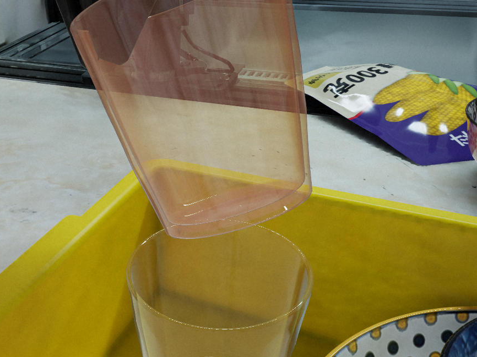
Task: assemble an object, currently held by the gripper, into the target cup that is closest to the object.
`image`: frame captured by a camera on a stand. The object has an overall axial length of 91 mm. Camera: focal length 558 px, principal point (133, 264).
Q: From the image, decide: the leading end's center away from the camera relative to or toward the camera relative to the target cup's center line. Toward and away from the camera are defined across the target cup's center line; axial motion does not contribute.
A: toward
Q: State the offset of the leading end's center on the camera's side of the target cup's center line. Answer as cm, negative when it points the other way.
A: 0.14
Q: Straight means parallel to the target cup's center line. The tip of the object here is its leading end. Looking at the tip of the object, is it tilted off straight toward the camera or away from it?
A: Toward
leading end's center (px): (237, 213)
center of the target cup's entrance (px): (217, 267)
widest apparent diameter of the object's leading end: 151 px
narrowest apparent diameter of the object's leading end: 32 px
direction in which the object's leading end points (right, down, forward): [0.32, 0.92, 0.24]
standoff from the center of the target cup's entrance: 3.02 cm
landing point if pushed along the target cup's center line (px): (233, 270)
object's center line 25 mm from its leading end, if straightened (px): (241, 159)
